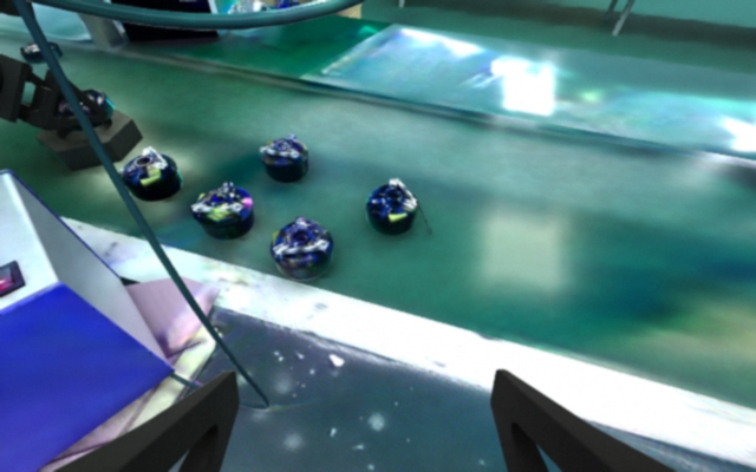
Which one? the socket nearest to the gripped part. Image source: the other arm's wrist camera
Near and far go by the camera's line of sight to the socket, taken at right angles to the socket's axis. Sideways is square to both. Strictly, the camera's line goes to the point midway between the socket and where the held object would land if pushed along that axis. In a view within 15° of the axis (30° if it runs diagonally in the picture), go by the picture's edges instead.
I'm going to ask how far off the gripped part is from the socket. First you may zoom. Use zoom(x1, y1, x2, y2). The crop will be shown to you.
zoom(0, 80, 160, 240)
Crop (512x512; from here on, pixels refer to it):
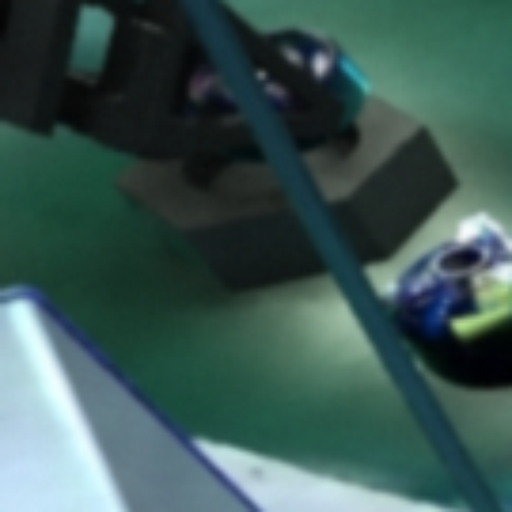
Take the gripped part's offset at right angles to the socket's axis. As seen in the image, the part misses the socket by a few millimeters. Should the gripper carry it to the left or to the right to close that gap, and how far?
To the left, 15.1 mm
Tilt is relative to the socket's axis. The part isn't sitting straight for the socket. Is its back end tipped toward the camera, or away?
Toward
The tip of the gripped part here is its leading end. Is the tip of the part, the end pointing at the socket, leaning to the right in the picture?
Yes
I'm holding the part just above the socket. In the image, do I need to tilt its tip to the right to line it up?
No
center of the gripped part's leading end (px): (293, 113)
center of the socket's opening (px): (273, 151)
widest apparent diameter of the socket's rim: 182 px
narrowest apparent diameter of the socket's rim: 73 px
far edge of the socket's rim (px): (252, 120)
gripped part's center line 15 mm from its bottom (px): (265, 84)
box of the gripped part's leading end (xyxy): [215, 64, 370, 165]
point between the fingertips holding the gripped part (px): (286, 101)
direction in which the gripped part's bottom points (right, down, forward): [0.05, 0.50, 0.87]
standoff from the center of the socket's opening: 0.0162 m
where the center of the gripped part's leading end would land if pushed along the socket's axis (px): (315, 146)
